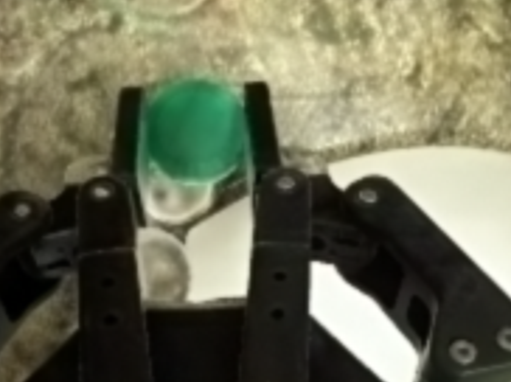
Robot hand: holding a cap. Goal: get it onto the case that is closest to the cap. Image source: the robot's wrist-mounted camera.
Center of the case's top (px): x=175, y=183
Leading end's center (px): x=195, y=134
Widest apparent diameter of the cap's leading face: 106 px
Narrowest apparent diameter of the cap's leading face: 102 px
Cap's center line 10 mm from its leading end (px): x=195, y=127
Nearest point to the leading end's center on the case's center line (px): x=174, y=184
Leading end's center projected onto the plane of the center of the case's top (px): x=195, y=138
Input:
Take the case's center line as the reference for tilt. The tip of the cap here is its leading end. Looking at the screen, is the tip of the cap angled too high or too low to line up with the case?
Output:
Too low
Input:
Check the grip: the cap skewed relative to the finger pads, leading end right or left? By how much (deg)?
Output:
1° left
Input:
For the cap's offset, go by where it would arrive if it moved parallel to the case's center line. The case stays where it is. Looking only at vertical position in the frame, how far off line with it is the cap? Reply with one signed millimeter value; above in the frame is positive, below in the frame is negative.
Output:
+15.2 mm
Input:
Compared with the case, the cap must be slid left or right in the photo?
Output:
Left
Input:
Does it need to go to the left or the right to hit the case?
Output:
left
